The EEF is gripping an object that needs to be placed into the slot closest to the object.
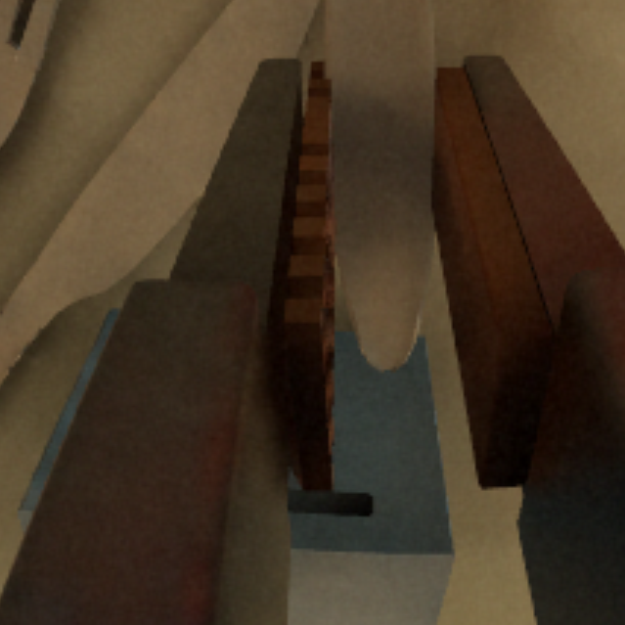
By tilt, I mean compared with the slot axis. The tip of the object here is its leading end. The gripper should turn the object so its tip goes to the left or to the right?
So the tip goes to the left.
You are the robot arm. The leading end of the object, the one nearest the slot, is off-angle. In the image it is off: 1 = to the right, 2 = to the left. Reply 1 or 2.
1
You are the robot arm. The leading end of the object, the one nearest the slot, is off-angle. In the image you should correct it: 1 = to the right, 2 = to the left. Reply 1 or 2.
2
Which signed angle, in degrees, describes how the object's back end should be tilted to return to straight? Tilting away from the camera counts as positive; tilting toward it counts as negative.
+7.0°
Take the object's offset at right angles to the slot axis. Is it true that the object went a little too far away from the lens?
Yes
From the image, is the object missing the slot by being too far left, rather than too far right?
No
